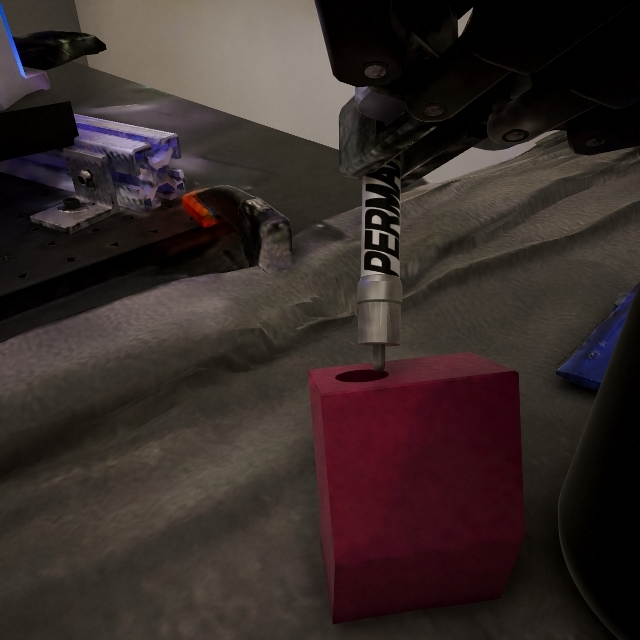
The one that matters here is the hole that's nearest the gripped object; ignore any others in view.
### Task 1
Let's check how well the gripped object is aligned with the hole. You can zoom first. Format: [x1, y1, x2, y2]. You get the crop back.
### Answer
[290, 190, 500, 400]
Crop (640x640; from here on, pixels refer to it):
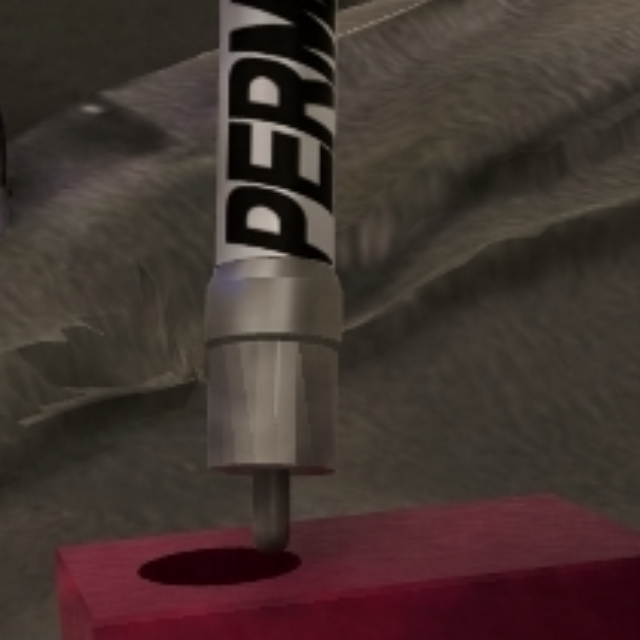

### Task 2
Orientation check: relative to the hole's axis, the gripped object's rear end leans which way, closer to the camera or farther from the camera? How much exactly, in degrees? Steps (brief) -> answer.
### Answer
If it were straight, the gripped object would be seen about 77° from end-on
It's seen about 93° from end-on
Its rear end leans 93 - 77 = 16° farther from the camera, so its leading end points closer to the camera
Final answer: Farther, 16 deg

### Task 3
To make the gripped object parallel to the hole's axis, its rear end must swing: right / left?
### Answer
Left

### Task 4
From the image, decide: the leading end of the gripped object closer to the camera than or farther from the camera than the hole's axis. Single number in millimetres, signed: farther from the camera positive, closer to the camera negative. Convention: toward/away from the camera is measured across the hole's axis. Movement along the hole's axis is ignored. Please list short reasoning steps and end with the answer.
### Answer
Leading end at (270, 555), hole at (219, 565)
Gap along the axis ≈ 0.0 mm
Pushed straight in, it lands at (270, 555)
Its miss has a component of 7.0 px farther from the camera
Scale that way ≈ 2.59 px/mm
Offset = 7.0 / 2.59 = 2.7 mm
Final answer: 2.7

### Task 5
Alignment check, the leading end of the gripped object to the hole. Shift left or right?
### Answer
Left

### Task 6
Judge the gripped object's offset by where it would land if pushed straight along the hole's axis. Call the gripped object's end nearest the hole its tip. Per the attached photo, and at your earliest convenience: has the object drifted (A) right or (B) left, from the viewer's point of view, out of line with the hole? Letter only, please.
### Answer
A

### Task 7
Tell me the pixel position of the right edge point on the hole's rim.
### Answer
(301, 560)

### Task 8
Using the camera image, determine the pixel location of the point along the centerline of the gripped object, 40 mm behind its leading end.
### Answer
(275, 122)

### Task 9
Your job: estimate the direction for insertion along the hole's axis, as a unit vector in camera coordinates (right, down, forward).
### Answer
[0.08, 0.99, 0.12]

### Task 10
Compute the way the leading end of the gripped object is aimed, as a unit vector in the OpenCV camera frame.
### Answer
[-0.03, 0.99, -0.14]

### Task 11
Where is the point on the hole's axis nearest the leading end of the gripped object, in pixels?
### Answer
(219, 565)
